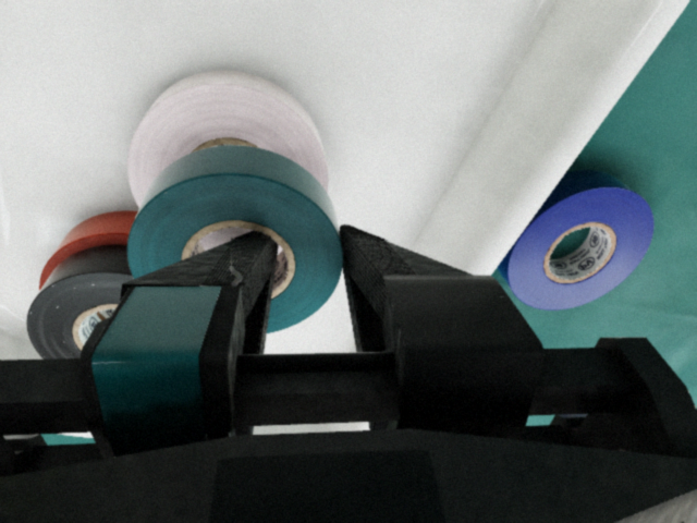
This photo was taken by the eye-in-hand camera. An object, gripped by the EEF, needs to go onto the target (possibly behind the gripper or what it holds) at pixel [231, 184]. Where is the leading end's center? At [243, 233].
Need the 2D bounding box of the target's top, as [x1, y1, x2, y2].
[127, 83, 328, 263]
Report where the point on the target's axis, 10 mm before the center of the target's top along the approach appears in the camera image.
[229, 196]
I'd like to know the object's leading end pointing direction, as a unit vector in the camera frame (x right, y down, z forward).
[-0.12, -0.63, 0.76]
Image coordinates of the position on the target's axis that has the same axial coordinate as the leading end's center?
[227, 210]
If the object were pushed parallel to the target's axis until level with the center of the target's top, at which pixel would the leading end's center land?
[245, 206]
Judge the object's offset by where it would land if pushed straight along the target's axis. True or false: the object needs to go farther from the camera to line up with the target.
False
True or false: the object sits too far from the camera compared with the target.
True
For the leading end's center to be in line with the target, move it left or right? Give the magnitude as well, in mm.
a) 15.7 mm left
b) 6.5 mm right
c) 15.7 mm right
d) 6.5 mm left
d
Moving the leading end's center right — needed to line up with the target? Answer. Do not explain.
No
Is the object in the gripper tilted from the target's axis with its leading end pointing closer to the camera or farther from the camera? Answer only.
Closer
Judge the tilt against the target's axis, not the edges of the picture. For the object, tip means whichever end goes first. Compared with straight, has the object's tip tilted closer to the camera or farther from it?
Closer to the camera.
